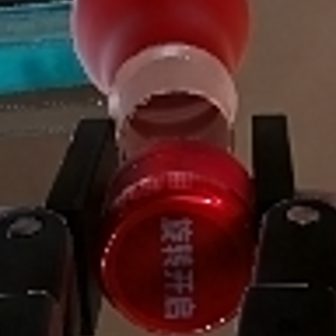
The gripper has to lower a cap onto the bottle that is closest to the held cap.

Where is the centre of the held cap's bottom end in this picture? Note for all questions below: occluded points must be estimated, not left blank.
(182, 207)
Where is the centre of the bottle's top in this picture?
(177, 142)
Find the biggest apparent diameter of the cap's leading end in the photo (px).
154
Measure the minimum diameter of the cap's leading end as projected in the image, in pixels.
140
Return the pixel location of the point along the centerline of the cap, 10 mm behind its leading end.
(180, 237)
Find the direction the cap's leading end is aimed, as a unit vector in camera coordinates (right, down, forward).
[0.00, -0.21, 0.98]
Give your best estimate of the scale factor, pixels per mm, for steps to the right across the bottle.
5.0
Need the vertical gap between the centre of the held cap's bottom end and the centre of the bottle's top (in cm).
1.8
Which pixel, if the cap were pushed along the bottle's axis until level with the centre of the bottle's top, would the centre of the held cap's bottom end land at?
(177, 160)
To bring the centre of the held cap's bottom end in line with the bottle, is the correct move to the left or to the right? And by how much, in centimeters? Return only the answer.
0.0 cm
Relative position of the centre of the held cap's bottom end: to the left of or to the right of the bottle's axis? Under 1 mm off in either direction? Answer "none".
none
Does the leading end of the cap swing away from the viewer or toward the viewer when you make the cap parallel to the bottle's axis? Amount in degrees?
3° toward
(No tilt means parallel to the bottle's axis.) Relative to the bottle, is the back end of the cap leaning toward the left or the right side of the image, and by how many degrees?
Toward the left side, 5 degrees
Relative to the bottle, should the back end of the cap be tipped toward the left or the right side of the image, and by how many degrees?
Toward the right side, 5 degrees
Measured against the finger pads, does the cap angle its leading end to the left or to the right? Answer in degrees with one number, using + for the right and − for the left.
-1
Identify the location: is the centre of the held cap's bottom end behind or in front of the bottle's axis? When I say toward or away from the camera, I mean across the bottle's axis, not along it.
behind
